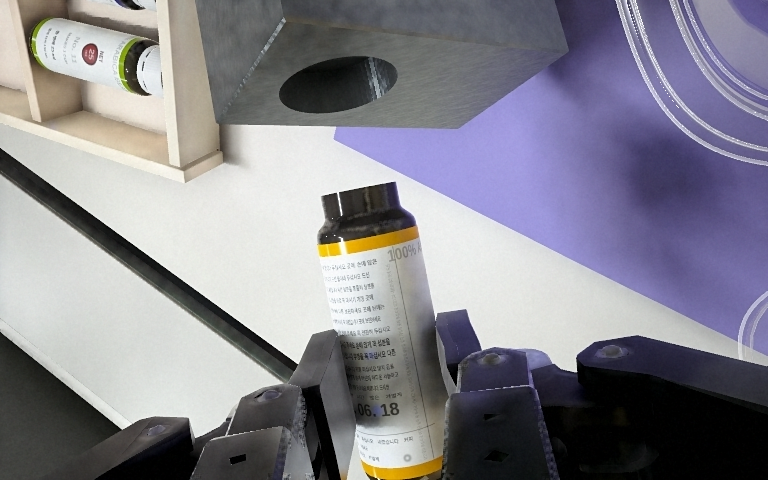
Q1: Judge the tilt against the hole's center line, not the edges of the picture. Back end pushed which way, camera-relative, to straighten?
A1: Toward the camera.
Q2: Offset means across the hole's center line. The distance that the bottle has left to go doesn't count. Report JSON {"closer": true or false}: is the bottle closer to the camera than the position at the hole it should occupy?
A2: {"closer": false}
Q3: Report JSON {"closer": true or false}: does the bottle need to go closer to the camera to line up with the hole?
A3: {"closer": true}
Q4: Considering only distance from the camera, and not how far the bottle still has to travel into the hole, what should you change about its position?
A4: Move it closer to the camera
